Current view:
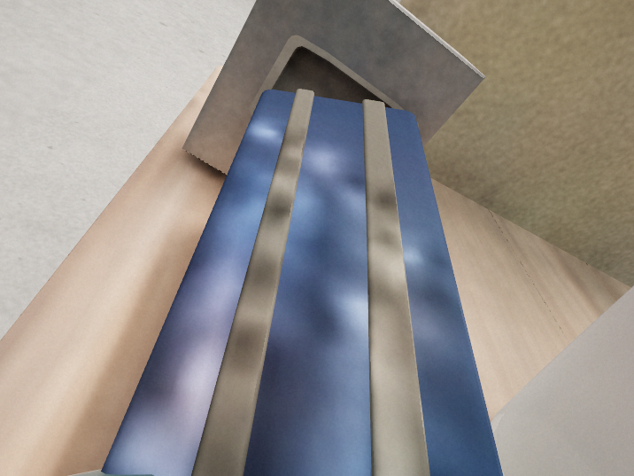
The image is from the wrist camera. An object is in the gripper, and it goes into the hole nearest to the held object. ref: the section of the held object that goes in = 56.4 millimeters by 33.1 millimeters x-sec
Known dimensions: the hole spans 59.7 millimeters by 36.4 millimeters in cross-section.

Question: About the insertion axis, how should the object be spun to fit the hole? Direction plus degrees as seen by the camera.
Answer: CW 26°
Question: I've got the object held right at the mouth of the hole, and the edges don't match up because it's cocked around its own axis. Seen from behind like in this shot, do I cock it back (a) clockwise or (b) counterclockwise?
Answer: a
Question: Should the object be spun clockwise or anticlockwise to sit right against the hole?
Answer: clockwise
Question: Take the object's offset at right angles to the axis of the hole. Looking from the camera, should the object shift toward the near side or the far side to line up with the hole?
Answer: Far side
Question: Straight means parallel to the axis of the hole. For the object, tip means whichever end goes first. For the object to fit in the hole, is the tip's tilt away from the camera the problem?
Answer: No
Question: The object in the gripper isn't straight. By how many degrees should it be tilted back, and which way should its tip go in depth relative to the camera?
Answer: 7°, tip away from the camera
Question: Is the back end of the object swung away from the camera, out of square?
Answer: Yes
